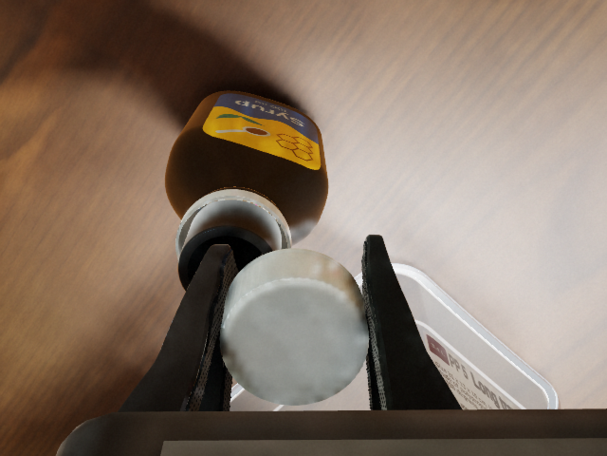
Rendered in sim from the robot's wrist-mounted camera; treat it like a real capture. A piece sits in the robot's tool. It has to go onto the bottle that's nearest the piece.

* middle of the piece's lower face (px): [294, 312]
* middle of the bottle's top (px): [228, 272]
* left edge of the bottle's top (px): [176, 266]
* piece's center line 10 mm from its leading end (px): [294, 335]
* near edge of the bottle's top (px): [232, 226]
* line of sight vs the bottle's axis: 29.7 degrees
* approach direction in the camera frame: [0.00, -0.42, 0.91]
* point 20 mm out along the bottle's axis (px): [218, 318]
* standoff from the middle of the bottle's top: 17 mm
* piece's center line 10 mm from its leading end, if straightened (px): [293, 338]
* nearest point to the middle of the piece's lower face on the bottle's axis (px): [220, 310]
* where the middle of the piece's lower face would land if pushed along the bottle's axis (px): [295, 274]
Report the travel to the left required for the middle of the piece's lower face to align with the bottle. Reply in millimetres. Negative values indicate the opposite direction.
16
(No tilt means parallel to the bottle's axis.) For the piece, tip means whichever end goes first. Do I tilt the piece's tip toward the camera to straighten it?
Yes.
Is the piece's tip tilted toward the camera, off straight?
No.
